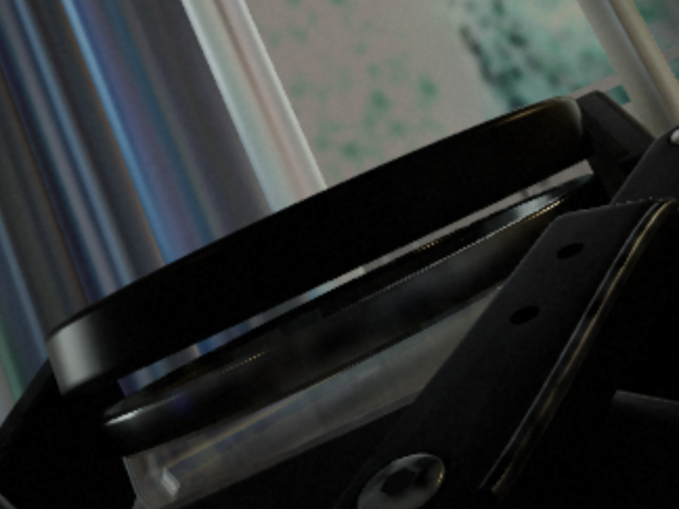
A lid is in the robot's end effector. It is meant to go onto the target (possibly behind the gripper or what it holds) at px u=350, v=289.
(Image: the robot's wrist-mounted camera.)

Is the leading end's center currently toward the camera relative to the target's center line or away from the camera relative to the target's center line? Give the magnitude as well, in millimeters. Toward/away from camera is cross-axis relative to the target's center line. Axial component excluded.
Hard to tell from this view: somewhere between 19.0 mm toward and 11.0 mm away. I'd look again from closer, or from another side.
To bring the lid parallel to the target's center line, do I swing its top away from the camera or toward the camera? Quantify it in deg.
1° toward
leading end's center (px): [343, 272]
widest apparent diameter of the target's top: 558 px
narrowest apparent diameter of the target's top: 25 px
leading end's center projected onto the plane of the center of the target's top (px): [350, 288]
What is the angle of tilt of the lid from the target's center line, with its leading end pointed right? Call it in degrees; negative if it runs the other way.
-1
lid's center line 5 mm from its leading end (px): [329, 239]
